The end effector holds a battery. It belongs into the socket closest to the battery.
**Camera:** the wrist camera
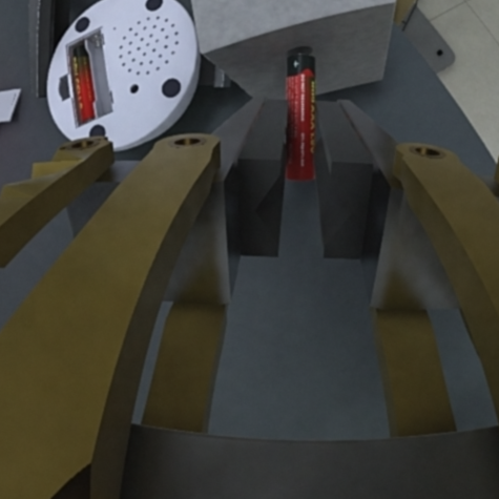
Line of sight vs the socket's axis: 67°
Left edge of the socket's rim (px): (283,56)

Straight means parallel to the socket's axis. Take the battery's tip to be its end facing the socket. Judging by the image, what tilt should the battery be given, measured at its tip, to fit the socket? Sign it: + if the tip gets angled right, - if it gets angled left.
-14°

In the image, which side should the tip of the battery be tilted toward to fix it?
Left

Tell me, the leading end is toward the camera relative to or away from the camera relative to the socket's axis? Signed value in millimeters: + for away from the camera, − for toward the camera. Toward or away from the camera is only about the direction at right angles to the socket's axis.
-8
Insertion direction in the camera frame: [-0.22, -0.97, -0.05]
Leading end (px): (301,54)

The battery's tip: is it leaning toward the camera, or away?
toward

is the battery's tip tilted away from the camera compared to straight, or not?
no
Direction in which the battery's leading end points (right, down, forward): [0.01, -0.97, -0.23]
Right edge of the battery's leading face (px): (315,54)
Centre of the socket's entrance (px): (298,52)
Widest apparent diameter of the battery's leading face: 29 px
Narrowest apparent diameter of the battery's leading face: 6 px
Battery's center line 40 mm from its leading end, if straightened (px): (328,163)
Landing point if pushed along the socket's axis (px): (298,44)
